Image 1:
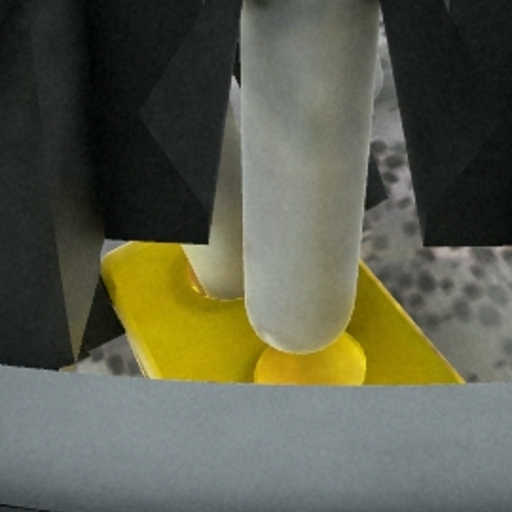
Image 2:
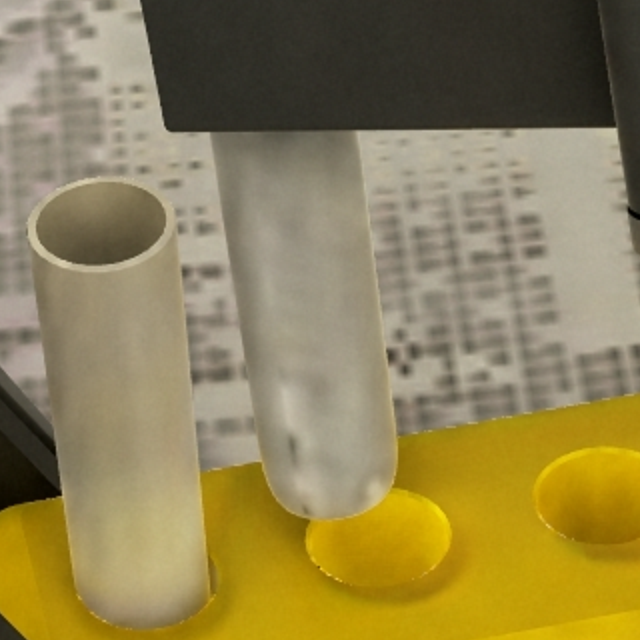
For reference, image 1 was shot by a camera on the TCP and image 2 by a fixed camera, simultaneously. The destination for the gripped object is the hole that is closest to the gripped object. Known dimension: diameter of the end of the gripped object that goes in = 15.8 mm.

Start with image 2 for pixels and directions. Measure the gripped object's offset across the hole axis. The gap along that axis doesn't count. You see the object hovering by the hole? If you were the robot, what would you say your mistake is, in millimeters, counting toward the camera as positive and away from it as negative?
-1 mm
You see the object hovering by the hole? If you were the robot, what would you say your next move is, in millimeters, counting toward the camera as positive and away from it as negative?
+1 mm
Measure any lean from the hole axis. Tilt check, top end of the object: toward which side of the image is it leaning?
Left
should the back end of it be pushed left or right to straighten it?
right
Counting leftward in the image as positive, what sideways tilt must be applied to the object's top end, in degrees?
-4°
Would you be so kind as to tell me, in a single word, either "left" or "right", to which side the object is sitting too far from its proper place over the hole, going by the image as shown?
left
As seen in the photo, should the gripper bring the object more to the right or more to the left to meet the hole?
It should bring it more to the right.
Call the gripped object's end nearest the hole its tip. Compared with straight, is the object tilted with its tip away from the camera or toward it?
It's tilted with its tip toward the camera.
